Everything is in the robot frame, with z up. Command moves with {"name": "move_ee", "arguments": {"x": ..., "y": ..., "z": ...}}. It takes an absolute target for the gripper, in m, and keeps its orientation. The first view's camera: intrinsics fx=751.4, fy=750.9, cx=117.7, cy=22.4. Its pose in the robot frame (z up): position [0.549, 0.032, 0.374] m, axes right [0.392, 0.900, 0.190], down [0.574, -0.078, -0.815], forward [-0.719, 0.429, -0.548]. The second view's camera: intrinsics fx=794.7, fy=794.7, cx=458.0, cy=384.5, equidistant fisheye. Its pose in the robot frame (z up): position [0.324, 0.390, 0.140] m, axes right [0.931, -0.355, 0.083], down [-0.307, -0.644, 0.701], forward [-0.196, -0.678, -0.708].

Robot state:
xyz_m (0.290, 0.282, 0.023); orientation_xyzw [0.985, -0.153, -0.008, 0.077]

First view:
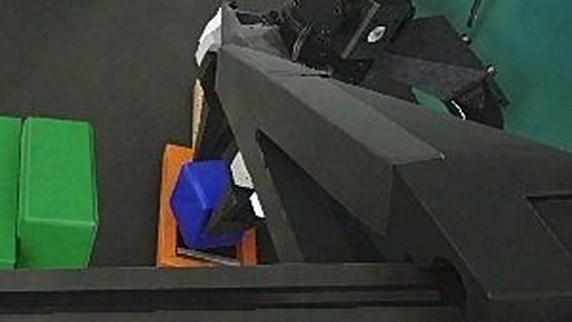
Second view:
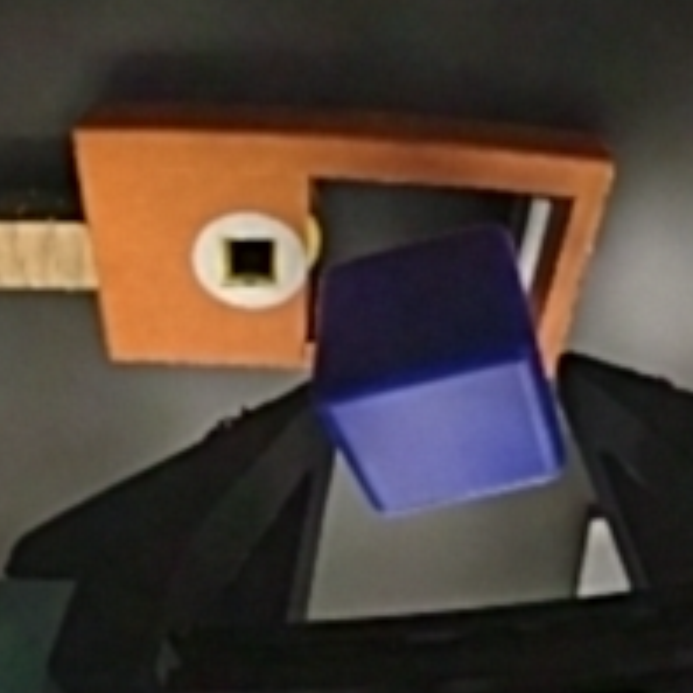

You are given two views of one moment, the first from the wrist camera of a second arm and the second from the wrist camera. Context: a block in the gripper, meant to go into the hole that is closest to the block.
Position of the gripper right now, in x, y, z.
(0.290, 0.282, 0.023)

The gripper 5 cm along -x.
{"name": "move_ee", "arguments": {"x": 0.240, "y": 0.282, "z": 0.023}}
